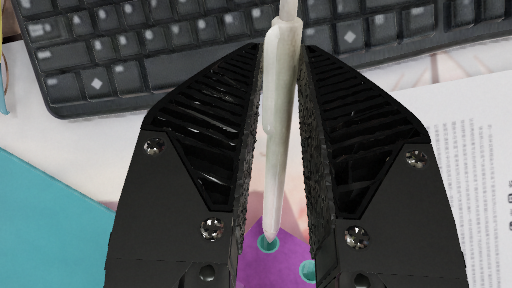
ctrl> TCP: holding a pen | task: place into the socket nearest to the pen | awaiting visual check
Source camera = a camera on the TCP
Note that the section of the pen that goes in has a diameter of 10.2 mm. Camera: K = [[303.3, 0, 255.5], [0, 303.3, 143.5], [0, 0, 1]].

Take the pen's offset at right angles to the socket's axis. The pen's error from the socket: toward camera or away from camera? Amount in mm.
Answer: Toward camera, 4.1 mm.

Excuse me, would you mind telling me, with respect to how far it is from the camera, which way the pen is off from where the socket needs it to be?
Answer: Too near the camera

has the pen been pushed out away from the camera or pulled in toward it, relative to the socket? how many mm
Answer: pulled in toward the camera, 4.1 mm
